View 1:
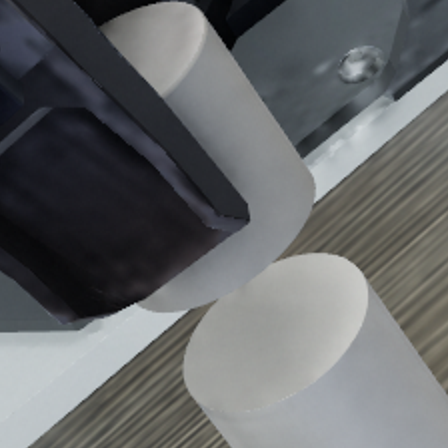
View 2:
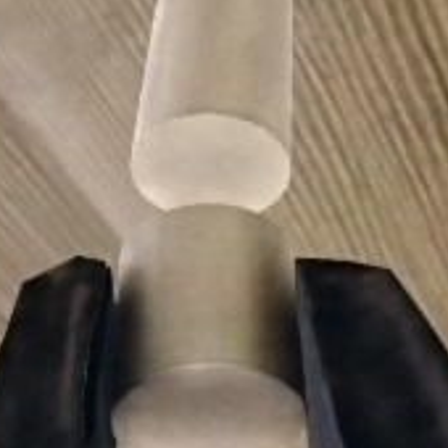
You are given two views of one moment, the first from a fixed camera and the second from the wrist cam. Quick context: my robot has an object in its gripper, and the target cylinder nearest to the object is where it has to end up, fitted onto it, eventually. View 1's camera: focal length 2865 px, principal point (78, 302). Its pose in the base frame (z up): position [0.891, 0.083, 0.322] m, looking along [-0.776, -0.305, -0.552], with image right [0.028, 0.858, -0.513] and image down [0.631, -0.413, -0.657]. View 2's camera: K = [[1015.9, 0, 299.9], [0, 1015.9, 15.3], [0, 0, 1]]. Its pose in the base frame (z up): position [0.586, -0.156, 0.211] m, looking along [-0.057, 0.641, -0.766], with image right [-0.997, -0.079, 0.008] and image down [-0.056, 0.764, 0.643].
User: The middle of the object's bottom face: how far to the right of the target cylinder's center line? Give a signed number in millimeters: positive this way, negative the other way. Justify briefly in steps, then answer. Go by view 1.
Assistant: Leading end at (220, 234), target cylinder at (274, 330)
Gap along the axis ≈ 18.3 mm
Pushed straight on, it lands at (285, 323)
Its miss has a component of 13.2 px to the right
Scale that way ≈ 7.29 px/mm
Offset = 13.2 / 7.29 = 1.8 mm
Answer: 1.8

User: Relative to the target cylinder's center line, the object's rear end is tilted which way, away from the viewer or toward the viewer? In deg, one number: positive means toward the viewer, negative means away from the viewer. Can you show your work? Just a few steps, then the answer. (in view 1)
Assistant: If it were straight, the object would be seen about 56° from end-on
It's seen about 60° from end-on
Its rear end leans 60 - 56 = 4° away from the viewer, so its leading end points toward the viewer
Answer: -4
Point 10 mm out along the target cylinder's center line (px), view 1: (238, 282)
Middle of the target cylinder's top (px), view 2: (211, 170)
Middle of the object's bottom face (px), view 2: (207, 260)
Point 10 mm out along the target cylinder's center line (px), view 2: (207, 214)
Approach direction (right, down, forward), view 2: [-0.01, -0.64, 0.77]
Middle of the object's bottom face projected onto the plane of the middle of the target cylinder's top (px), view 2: (213, 177)
